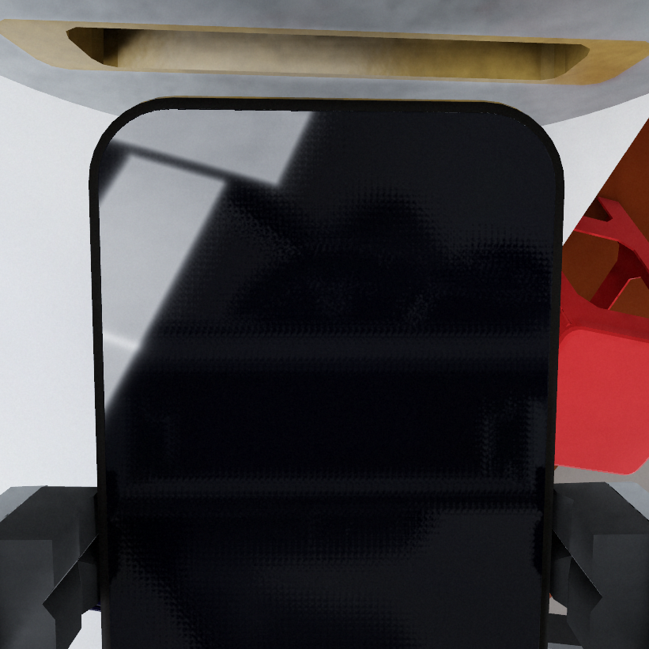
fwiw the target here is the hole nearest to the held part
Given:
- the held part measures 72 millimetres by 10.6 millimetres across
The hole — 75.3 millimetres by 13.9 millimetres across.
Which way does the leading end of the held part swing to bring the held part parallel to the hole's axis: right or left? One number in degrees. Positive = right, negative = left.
0
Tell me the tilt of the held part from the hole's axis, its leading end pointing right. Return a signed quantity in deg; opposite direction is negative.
0
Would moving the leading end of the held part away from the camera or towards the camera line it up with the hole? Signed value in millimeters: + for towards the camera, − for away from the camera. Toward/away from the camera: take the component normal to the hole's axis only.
1.5
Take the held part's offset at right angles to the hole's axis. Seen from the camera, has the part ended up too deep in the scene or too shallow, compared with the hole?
Too deep
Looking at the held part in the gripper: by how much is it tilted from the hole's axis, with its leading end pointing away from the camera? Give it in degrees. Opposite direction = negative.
-3
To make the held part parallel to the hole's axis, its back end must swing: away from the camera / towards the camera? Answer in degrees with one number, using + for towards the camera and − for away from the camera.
3
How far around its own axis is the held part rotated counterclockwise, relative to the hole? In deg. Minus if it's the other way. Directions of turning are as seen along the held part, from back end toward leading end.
1
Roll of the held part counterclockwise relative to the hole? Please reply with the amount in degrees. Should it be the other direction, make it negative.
1
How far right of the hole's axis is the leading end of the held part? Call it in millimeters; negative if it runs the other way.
-0.5
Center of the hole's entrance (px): (333, 56)
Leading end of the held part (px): (330, 102)
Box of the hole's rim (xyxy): [54, 26, 600, 80]
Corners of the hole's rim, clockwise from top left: (54, 26), (600, 44), (555, 80), (101, 66)
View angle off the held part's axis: 75°
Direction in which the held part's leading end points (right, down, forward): [0.01, -1.00, -0.07]
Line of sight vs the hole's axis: 68°
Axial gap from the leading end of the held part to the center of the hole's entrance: 6.4 mm
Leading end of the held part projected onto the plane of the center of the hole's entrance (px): (330, 60)
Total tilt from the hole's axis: 3°
